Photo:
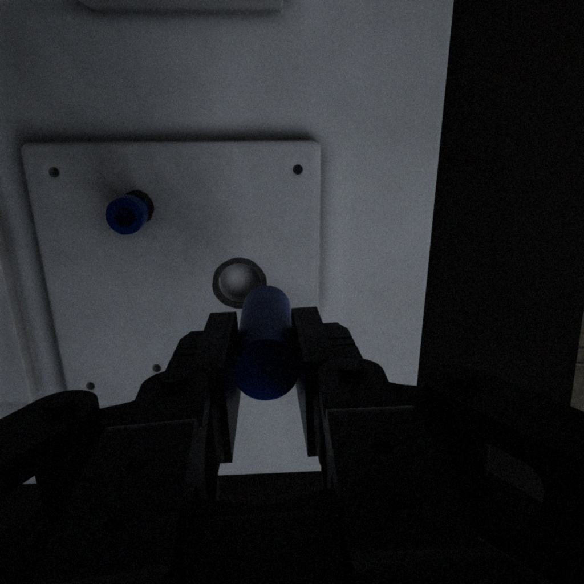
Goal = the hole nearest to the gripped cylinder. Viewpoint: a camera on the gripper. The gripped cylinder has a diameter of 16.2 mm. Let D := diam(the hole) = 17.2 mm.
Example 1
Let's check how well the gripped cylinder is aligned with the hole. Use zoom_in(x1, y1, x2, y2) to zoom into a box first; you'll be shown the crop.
zoom_in(200, 220, 420, 440)
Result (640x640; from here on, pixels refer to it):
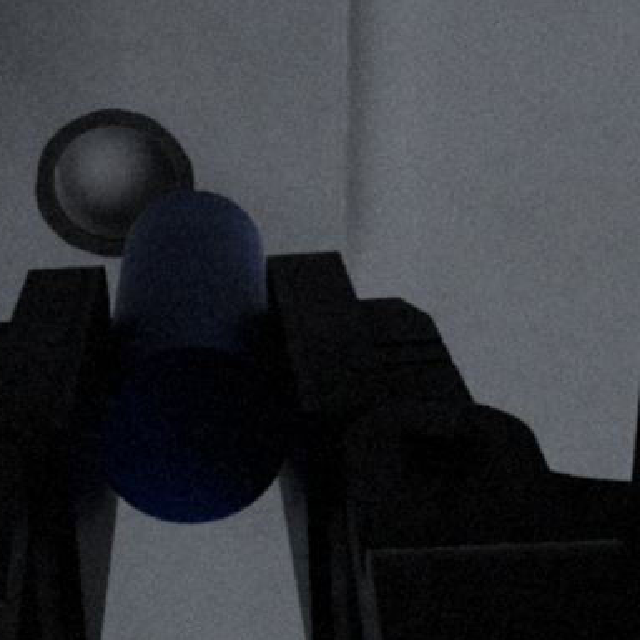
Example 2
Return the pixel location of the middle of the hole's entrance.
(115, 184)
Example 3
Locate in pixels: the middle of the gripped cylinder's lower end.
(193, 255)
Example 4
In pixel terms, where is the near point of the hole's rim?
(118, 125)
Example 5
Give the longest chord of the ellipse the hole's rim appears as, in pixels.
124
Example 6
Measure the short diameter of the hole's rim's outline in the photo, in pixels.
114
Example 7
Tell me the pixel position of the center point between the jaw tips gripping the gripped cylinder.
(191, 387)
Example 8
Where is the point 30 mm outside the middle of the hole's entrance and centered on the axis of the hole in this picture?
(103, 264)
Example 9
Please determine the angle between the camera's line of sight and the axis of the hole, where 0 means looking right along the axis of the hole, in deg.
19.0
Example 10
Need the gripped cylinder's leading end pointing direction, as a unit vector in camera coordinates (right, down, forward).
[-0.05, -0.28, 0.96]
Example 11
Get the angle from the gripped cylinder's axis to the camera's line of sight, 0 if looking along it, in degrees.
18.2
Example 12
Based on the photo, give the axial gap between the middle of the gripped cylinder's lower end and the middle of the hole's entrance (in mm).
33.5
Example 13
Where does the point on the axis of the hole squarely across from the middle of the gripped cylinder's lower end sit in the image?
(101, 276)
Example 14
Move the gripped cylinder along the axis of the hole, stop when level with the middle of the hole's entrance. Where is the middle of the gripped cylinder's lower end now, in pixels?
(192, 166)
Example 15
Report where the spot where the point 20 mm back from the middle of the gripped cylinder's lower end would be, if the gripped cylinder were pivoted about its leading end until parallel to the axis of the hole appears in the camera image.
(195, 327)
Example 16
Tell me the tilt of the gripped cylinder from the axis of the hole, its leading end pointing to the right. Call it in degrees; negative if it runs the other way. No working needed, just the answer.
0.9
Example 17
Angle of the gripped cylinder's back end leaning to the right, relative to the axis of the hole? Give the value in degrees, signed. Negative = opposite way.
-0.9
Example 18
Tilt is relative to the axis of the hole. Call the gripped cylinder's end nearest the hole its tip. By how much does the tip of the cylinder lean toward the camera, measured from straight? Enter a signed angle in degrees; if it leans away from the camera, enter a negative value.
-3.5°
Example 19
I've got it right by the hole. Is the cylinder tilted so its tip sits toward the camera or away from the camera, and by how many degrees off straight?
Tip away from the camera, 3.5°
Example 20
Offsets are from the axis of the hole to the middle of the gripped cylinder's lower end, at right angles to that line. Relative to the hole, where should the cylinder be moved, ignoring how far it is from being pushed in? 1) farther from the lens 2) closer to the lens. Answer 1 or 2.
1
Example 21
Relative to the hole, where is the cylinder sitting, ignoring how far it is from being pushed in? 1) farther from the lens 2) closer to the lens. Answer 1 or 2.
2
